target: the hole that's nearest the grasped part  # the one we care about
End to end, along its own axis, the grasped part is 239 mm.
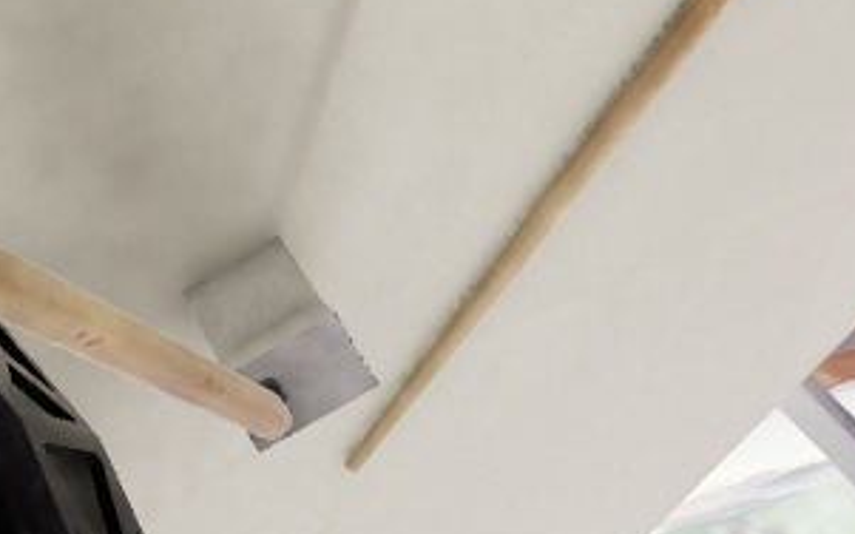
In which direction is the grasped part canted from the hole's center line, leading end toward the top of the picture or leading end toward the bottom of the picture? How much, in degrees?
down, 16°

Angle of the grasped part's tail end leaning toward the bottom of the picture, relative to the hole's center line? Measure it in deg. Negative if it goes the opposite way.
-16

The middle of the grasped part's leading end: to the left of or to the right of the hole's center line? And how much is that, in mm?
right, 0.7 mm

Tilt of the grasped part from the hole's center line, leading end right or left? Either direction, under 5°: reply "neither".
right

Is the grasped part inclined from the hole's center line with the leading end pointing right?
yes
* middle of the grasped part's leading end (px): [274, 418]
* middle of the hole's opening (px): [267, 401]
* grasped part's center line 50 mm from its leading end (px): [177, 370]
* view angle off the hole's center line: 8°

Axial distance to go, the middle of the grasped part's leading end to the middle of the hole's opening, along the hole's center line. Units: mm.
Unclear when looking along the axis: probably 0 to 22 mm. A side view would settle it.
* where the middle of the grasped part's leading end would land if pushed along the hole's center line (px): [271, 404]
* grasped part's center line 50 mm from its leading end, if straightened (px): [288, 471]
